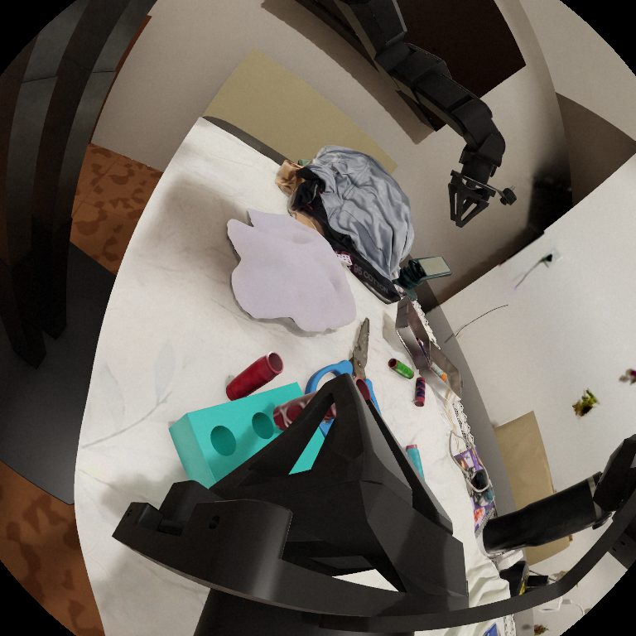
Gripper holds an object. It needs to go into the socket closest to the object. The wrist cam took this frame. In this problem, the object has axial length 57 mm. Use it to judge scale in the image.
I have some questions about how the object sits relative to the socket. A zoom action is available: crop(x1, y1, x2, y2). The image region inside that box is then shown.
crop(220, 360, 320, 460)
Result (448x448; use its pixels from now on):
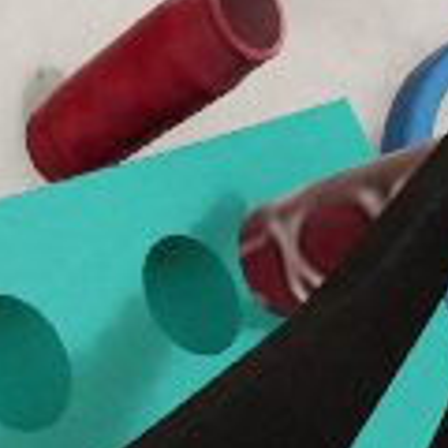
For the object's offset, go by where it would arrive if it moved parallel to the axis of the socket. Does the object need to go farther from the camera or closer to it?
Closer to the camera, by 6.8 mm.
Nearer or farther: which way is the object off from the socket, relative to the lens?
Farther
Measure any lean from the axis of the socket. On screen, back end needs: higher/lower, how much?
Higher, 6°
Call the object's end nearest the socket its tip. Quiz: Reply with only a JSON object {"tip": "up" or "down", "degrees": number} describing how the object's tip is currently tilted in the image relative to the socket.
{"tip": "up", "degrees": 6}
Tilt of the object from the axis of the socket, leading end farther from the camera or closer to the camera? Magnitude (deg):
3° closer
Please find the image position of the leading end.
(275, 261)
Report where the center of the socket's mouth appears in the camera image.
(192, 294)
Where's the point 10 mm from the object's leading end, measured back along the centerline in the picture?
(328, 246)
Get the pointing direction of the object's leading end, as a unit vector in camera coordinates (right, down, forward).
[-0.74, 0.43, 0.52]
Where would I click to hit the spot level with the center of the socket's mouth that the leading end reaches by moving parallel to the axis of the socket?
(231, 282)
